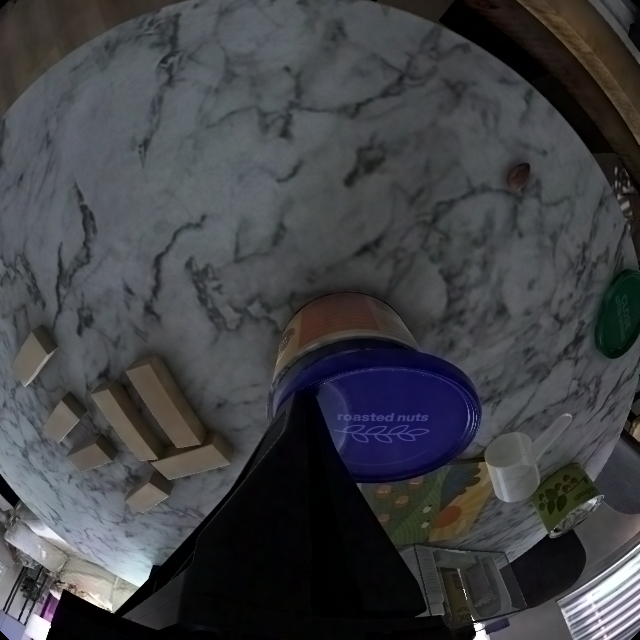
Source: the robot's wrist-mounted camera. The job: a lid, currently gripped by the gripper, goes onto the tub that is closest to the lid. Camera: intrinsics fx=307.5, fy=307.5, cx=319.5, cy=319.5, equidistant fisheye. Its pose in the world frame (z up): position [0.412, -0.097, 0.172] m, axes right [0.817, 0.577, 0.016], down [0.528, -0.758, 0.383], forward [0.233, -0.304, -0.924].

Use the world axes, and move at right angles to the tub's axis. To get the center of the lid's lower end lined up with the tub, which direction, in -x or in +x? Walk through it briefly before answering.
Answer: Move right ≈ -8.6 mm, along [0.65, 0.76, 0.00]
Move away from the camera ≈ 3.7 mm, along [0.76, -0.65, 0.00]
x: -8.6 × 0.65 + 3.7 × 0.76 = -2.8 mm
Answer: -x
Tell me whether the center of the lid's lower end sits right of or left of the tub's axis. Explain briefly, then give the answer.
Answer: Leading end at (378, 426), tub at (356, 417)
Gap along the axis ≈ 13.0 mm
Pushed straight on, it lands at (373, 407)
Its miss has a component of 18.6 px right
Scale that way ≈ 2.16 px/mm
Offset = 18.6 / 2.16 = 8.6 mm
Answer: right
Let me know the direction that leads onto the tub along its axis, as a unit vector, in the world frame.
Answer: [0.00, 0.00, -1.00]
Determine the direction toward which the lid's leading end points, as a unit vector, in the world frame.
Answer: [-0.04, 0.22, -0.97]
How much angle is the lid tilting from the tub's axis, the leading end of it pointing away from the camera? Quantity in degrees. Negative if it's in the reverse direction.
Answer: -10
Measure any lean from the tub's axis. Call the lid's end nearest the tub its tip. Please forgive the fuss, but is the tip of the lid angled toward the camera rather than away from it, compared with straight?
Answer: Yes
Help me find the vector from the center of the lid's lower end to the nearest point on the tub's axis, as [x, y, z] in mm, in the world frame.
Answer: [-2.9, -8.9, 0.0]
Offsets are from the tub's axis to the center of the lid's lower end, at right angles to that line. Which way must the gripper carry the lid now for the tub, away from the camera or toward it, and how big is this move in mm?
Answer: Away from the camera, 3.7 mm.
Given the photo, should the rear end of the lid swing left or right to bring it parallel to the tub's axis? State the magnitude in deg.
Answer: right, 8 deg
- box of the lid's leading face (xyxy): [276, 347, 478, 472]
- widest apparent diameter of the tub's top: 179 px
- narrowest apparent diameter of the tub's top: 135 px
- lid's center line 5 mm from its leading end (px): (379, 435)
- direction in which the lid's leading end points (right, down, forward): [0.08, -0.56, 0.82]
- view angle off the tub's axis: 41 deg
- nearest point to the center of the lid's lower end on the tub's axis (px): (360, 436)
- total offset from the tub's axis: 9.4 mm
